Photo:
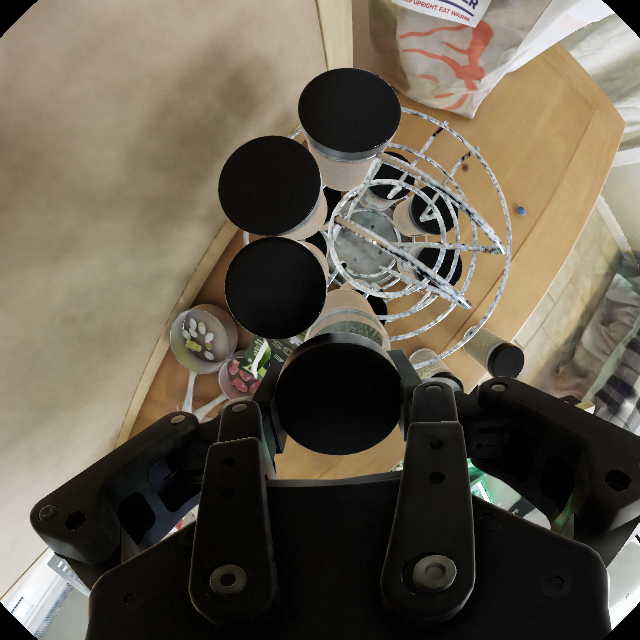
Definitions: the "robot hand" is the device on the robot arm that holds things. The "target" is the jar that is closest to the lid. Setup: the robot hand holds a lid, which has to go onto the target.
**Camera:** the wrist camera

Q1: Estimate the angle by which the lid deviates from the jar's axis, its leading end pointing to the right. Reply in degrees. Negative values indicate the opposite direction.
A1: -1
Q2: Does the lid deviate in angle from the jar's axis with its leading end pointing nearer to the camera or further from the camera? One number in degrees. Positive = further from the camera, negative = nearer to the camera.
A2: 0
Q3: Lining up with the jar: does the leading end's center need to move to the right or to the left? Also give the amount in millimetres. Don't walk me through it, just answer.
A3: Right, 4.4 mm
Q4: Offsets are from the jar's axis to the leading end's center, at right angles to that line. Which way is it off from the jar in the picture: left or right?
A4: Left
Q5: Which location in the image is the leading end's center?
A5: (338, 389)
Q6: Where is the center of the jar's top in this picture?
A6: (346, 352)
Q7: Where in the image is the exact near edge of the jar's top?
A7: (344, 309)
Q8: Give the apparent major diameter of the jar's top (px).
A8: 89 px
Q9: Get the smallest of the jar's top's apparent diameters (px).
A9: 82 px
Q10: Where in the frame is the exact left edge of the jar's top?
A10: (302, 355)
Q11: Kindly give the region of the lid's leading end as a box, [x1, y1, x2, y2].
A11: [279, 331, 397, 437]
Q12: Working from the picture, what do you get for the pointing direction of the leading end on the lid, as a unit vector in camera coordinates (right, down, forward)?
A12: [0.03, -0.24, 0.97]
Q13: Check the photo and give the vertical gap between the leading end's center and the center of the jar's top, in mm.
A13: 38.2 mm
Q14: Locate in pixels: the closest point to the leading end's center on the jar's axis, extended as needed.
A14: (350, 388)
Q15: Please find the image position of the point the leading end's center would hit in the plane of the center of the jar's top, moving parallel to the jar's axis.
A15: (337, 353)
